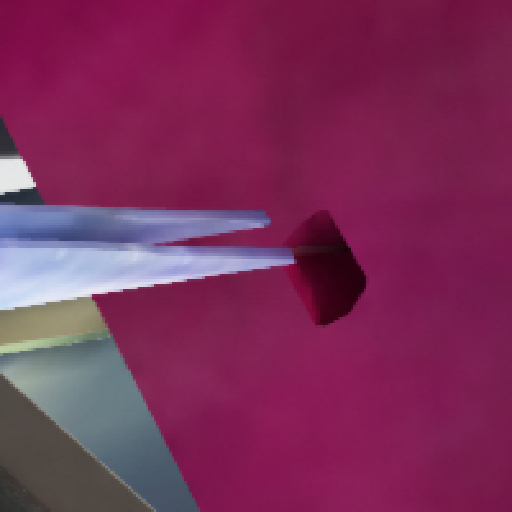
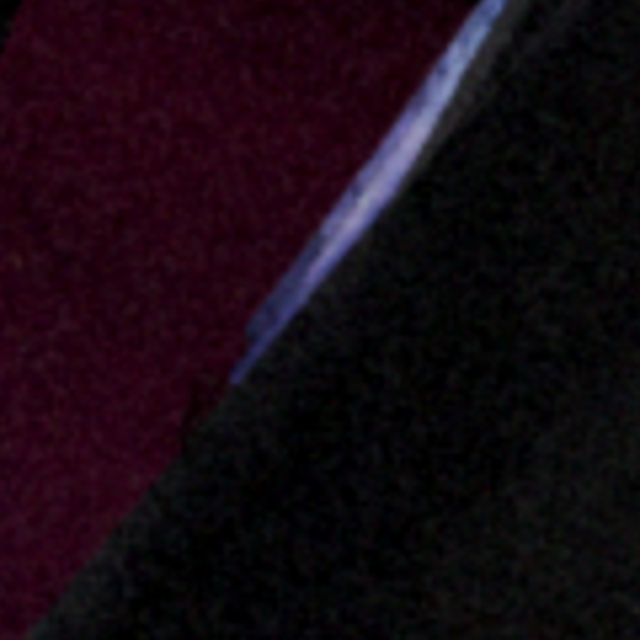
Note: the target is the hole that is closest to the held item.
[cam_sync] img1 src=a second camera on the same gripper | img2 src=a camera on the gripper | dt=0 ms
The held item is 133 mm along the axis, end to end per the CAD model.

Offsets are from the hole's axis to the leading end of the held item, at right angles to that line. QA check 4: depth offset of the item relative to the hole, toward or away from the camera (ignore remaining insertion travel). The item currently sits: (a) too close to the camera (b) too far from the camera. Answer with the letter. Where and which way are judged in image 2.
b
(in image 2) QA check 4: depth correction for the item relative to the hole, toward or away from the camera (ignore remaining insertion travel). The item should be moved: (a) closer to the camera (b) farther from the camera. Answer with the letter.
a
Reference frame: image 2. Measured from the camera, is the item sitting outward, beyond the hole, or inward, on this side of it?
Outward
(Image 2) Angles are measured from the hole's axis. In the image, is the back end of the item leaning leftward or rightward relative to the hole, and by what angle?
Rightward, 14°
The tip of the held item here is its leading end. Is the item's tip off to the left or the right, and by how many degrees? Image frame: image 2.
The left, 14°
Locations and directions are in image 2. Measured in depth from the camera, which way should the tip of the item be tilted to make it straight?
Toward the camera
